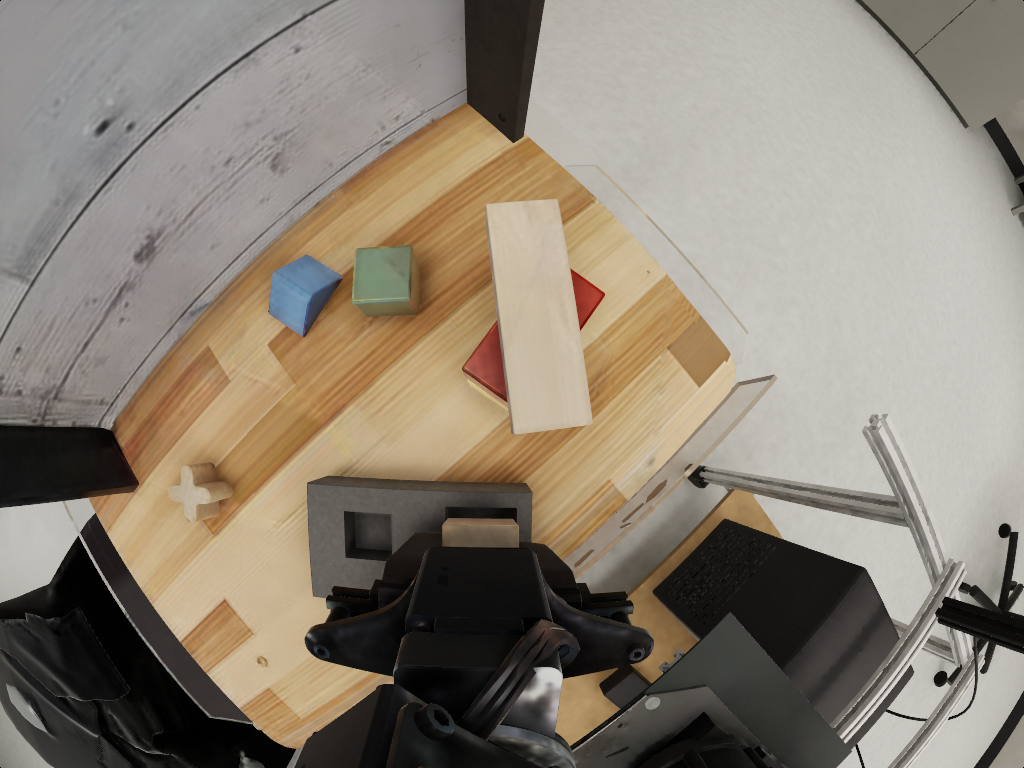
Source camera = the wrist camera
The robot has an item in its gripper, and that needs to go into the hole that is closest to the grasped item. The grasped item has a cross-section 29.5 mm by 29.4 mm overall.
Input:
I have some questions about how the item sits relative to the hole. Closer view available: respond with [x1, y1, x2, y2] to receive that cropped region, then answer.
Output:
[410, 460, 560, 610]
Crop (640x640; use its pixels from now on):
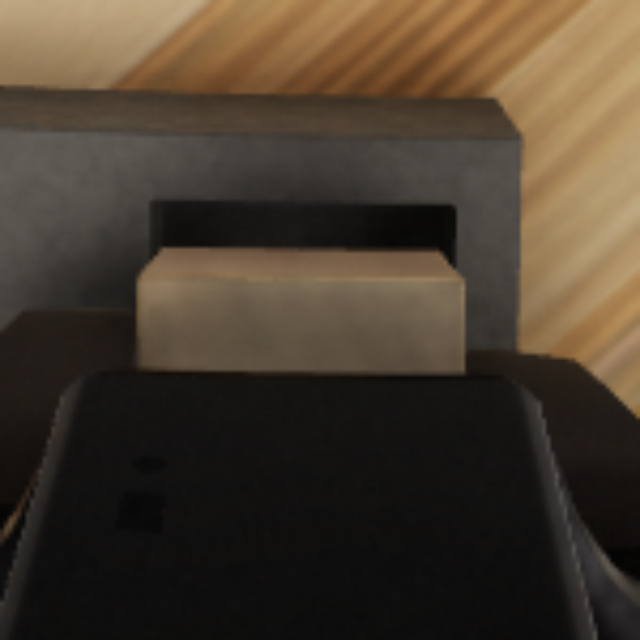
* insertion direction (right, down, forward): [-0.06, 0.09, 0.99]
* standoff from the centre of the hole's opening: 3 mm
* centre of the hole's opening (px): (301, 349)
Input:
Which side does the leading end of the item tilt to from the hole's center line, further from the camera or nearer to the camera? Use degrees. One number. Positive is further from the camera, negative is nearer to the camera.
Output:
8
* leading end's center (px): (300, 385)
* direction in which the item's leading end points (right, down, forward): [-0.07, 0.22, 0.97]
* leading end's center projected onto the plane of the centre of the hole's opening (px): (300, 376)
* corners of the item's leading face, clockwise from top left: (161, 246), (440, 249), (439, 519), (161, 516)
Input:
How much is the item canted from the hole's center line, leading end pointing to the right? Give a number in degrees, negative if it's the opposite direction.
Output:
0
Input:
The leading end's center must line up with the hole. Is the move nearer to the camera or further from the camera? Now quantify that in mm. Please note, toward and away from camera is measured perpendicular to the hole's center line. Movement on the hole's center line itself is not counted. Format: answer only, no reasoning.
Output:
3 mm nearer
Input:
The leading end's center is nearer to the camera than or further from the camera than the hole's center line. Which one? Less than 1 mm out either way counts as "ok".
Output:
further
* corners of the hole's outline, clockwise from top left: (149, 198), (456, 203), (451, 490), (151, 486)
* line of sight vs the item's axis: 9 degrees
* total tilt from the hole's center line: 8 degrees
